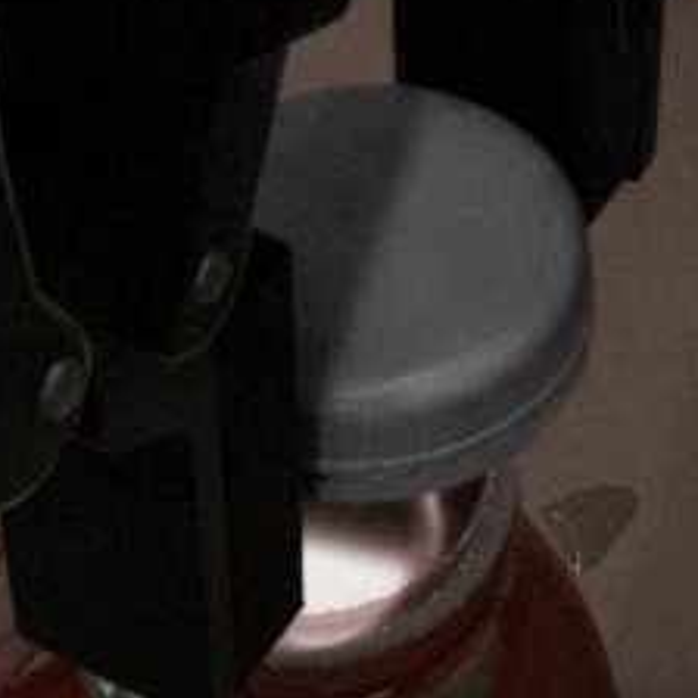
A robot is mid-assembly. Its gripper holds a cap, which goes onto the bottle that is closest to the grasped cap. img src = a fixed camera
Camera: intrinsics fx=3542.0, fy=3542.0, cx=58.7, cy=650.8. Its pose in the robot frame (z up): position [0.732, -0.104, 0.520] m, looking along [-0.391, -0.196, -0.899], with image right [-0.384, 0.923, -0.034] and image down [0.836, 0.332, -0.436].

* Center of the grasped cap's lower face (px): (364, 326)
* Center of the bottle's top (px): (300, 384)
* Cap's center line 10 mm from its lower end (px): (359, 249)
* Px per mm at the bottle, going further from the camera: 9.7
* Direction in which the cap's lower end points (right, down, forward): [0.11, 0.59, 0.80]
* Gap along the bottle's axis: 6.7 mm
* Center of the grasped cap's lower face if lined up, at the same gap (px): (302, 346)
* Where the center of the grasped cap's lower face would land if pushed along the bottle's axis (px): (361, 364)
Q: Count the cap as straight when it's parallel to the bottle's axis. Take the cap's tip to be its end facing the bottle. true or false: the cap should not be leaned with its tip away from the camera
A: false
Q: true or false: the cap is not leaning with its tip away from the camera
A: true
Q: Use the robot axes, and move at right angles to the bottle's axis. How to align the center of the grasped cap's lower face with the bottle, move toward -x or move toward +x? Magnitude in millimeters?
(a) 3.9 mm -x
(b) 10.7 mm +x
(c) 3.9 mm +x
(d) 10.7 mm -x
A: c
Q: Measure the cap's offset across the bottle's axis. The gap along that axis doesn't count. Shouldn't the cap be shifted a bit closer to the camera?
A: Yes
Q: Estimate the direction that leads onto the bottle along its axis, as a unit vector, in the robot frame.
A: [0.00, 0.00, -1.00]
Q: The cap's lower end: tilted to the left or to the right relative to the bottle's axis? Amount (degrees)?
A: 5° right
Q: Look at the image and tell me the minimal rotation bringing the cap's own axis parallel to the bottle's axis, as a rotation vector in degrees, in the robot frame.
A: [-8, 8, 0]
